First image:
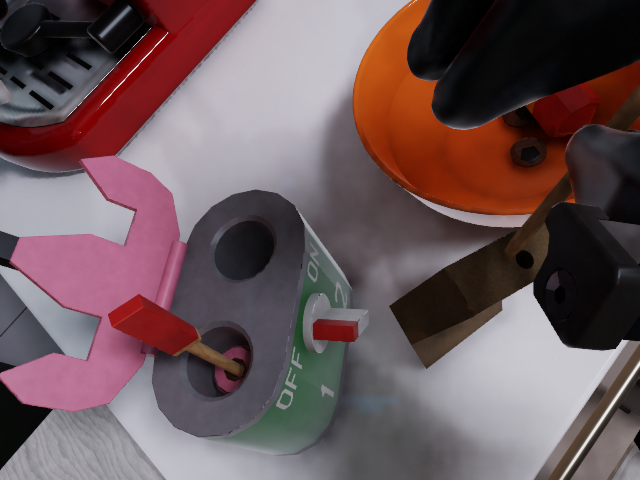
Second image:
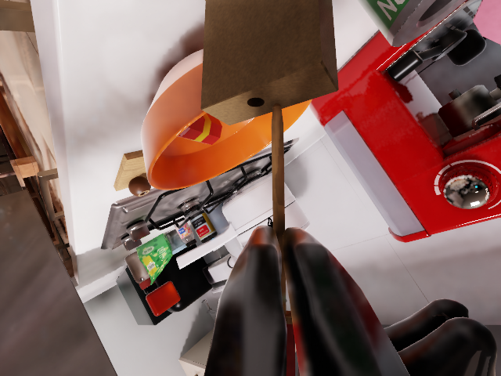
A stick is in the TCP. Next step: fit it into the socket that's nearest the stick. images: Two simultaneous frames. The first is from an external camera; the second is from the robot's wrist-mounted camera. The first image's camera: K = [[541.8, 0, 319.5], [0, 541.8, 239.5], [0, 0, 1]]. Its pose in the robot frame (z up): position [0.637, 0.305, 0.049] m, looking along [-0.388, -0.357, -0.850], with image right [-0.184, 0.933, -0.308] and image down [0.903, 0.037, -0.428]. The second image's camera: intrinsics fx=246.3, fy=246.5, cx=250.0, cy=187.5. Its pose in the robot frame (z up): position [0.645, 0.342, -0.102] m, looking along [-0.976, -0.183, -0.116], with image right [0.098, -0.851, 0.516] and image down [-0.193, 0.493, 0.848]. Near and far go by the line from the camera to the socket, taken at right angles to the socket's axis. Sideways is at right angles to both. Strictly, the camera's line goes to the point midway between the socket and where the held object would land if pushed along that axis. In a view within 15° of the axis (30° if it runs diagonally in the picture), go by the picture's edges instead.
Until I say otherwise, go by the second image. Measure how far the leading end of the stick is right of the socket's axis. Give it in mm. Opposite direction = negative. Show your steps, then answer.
Leading end at (277, 103), socket at (255, 102)
Gap along the axis ≈ 1.1 mm
Pushed straight in, it lands at (276, 100)
Its miss has a component of 21.2 px right
Scale that way ≈ 2.47 px/mm
Offset = 21.2 / 2.47 = 8.6 mm
Final answer: +8.6
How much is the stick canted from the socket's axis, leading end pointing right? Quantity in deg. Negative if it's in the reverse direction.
0
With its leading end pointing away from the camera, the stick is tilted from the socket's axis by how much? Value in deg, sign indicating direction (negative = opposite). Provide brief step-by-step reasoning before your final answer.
If it were straight, the stick would be seen about 60° from end-on
It's seen about 76° from end-on
Its back end leans 76 - 60 = 16° away from the camera, so its leading end points towards the camera
Final answer: -16
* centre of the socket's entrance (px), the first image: (524, 259)
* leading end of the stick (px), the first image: (505, 258)
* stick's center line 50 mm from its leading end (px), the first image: (589, 158)
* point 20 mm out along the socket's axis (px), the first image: (559, 240)
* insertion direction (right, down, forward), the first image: [-0.22, 0.35, 0.91]
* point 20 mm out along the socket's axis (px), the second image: (255, 149)
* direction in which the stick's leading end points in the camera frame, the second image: [-0.02, -1.00, -0.08]
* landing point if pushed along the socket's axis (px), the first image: (503, 258)
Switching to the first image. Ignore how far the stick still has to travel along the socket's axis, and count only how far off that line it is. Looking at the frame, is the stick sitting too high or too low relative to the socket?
Too high
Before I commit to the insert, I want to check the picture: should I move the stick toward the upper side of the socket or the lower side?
Move it toward the lower side in the picture.
